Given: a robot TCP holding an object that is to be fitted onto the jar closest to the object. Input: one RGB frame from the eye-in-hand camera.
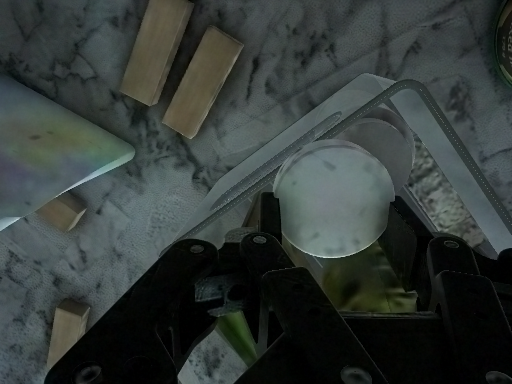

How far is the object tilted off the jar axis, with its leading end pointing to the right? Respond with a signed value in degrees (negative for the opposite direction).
-7

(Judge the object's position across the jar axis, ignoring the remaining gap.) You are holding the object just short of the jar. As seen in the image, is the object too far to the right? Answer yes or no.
No

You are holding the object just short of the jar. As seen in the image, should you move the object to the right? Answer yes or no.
Yes

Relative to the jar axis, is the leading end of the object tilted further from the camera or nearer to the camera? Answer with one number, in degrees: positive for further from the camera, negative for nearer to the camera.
1

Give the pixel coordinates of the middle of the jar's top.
[369, 164]

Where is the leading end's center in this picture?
[328, 193]

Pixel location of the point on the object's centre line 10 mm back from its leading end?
[332, 201]

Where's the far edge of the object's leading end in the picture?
[343, 242]

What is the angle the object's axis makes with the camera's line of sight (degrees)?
20 degrees

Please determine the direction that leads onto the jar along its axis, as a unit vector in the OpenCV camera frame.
[0.13, -0.34, 0.93]

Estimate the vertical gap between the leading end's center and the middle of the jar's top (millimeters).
35 mm

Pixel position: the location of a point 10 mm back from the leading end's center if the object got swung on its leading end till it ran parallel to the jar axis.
[329, 202]
